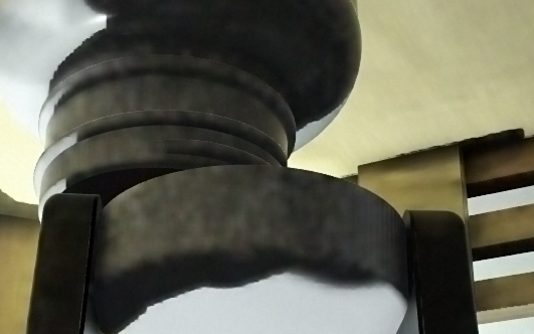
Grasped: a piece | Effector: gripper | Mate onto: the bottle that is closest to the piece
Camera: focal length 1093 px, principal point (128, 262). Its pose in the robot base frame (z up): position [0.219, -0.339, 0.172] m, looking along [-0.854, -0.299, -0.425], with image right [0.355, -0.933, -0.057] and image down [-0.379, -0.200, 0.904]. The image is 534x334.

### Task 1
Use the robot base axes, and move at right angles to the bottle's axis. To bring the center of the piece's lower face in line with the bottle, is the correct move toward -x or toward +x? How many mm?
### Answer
12.4 mm -x
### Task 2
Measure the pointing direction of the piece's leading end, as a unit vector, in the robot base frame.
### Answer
[0.00, 0.00, -1.00]
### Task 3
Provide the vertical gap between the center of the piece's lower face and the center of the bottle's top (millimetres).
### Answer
6.6
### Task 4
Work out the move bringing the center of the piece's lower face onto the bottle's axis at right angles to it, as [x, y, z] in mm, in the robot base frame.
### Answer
[-12.4, 7.3, 0.0]
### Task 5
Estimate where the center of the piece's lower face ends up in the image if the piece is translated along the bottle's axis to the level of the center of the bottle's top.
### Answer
(248, 198)
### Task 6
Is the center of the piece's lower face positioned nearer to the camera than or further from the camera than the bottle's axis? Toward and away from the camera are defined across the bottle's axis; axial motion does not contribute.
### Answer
Nearer
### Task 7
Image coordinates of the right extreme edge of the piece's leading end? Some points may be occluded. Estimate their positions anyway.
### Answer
(405, 248)
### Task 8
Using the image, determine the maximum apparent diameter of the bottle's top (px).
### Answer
249
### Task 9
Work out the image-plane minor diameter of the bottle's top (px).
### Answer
115
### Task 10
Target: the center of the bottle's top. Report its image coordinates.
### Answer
(161, 225)
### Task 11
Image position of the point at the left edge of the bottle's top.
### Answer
(37, 221)
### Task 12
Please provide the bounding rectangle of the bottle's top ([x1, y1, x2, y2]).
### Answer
[38, 161, 286, 276]
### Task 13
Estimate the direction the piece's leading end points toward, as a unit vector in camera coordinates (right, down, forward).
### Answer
[0.06, -0.90, 0.42]
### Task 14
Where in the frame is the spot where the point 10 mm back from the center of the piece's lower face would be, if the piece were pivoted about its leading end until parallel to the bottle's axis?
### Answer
(246, 313)
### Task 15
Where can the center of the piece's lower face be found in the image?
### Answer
(247, 242)
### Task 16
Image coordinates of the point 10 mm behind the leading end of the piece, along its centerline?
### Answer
(246, 313)
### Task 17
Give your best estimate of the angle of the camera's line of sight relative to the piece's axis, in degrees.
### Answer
64
